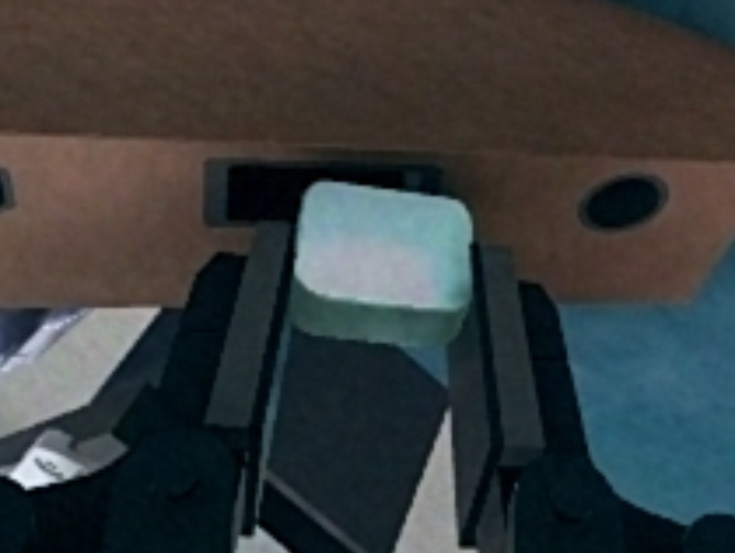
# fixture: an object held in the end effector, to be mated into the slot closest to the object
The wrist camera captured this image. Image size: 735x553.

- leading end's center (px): x=385, y=210
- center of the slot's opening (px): x=323, y=196
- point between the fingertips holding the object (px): x=377, y=305
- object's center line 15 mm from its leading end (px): x=380, y=284
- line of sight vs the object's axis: 47 deg
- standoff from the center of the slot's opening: 4 mm
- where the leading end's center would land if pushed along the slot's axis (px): x=383, y=193
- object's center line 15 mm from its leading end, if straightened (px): x=392, y=289

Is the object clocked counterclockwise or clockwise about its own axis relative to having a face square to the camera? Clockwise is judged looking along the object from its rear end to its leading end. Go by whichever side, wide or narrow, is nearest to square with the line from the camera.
clockwise

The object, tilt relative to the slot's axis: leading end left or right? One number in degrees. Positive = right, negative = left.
7

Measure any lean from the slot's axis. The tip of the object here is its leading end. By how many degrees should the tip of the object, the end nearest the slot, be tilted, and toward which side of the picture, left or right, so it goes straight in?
7° to the left

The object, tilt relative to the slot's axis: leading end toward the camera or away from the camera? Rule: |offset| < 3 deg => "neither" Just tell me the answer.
away

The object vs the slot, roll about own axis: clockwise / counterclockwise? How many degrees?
1 deg clockwise

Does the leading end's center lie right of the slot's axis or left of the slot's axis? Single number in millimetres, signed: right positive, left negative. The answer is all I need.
10
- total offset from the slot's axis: 10 mm
